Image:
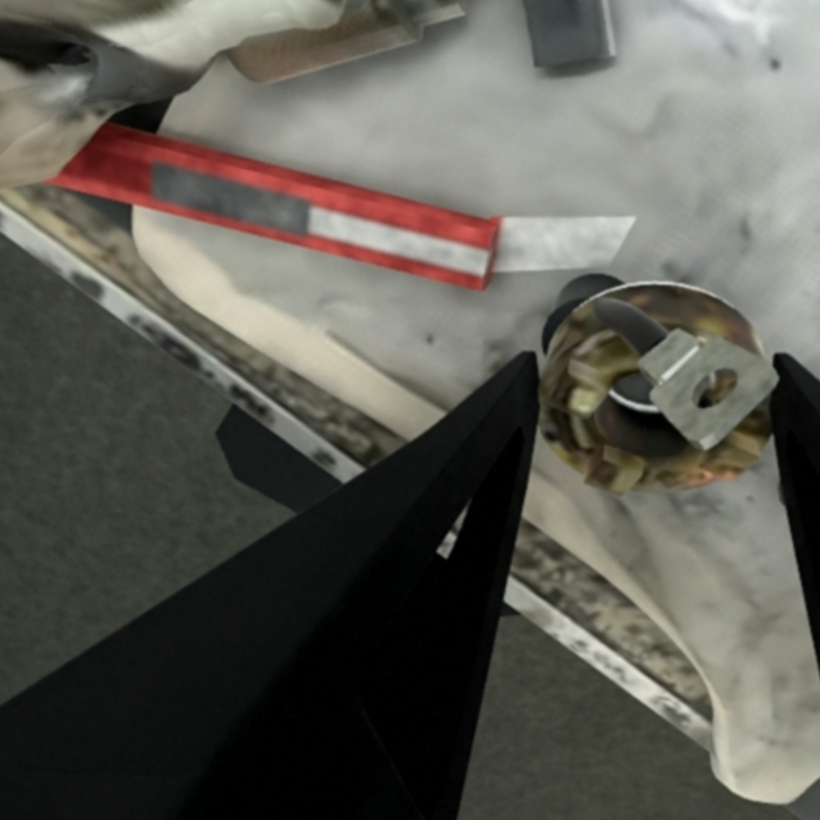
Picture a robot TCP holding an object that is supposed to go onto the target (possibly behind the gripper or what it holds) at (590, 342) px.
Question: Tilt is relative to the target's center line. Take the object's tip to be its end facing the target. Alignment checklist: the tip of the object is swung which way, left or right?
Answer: left

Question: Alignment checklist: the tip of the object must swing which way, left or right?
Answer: right

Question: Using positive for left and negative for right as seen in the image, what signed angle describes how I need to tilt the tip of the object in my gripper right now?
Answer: -2°

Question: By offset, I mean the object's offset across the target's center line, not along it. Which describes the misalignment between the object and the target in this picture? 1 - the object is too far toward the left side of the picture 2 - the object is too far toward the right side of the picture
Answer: 2

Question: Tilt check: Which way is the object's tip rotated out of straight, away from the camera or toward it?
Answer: The tip is rotated 13° toward the camera.

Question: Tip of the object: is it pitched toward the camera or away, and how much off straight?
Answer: Toward, 13°

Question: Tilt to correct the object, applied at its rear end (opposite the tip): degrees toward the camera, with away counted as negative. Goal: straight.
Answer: 13°
